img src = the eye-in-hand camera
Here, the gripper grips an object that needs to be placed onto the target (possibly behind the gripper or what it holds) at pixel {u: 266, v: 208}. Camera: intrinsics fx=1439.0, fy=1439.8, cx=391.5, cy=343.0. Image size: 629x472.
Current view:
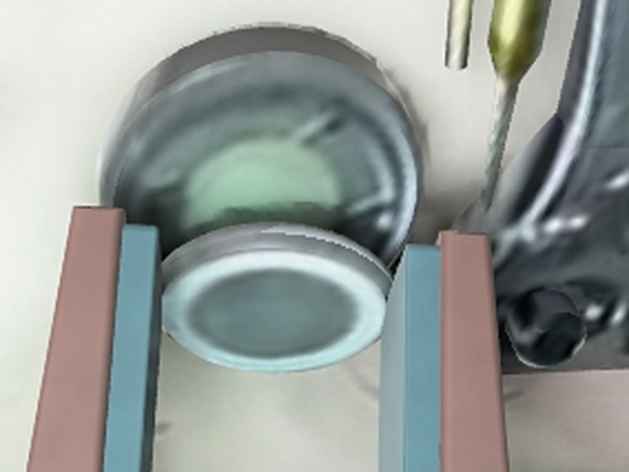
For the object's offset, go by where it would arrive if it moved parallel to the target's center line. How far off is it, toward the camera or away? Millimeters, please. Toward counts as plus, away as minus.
-6.5 mm

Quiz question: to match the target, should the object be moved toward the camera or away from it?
Toward it

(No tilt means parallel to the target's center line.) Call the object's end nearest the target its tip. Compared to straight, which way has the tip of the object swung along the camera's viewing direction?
Toward the camera

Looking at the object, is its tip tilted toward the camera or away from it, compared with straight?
toward

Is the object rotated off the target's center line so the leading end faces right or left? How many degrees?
Right, 13°

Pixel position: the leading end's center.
x=275, y=289

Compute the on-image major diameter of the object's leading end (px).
243 px

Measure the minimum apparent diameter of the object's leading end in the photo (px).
136 px

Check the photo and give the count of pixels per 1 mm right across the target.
10.2

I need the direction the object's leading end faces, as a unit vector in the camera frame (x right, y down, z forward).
[-0.02, -0.84, 0.54]

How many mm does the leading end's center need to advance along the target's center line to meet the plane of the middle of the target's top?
4.6 mm

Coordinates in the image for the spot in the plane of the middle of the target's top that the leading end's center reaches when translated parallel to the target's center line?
x=267, y=261

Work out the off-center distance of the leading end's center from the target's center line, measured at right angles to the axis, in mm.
6.6 mm
